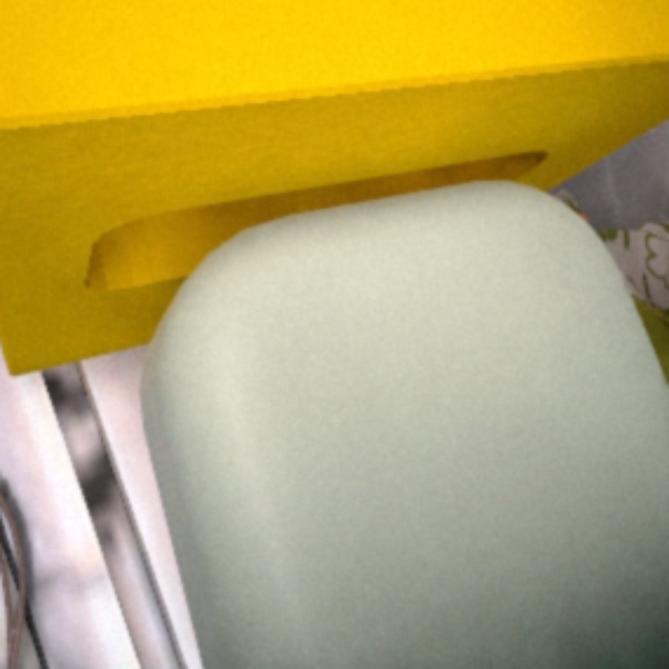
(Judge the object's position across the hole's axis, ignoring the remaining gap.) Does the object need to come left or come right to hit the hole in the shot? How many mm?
Left, 4.4 mm
